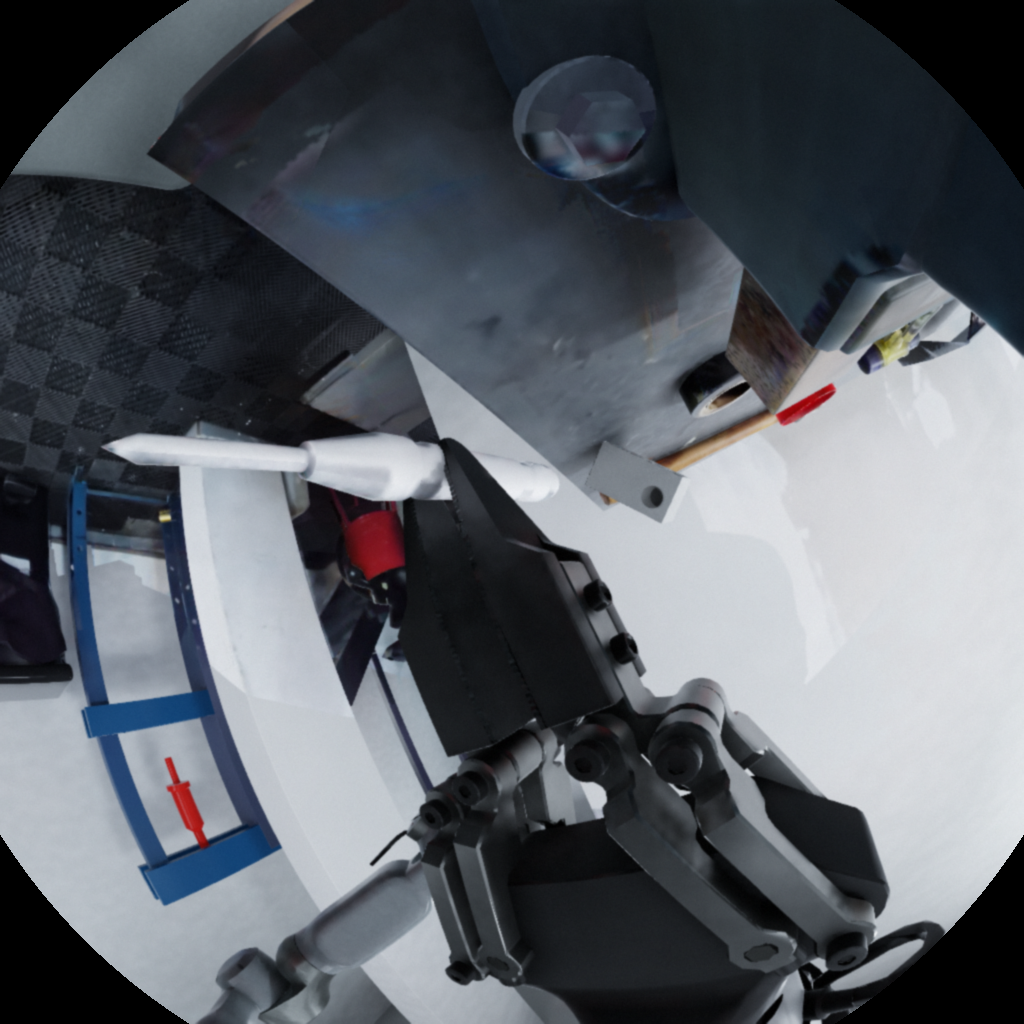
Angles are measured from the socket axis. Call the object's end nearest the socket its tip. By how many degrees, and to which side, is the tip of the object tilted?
6° to the left
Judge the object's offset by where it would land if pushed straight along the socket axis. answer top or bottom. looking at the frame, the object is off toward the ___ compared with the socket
top
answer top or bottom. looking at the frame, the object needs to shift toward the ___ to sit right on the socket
bottom
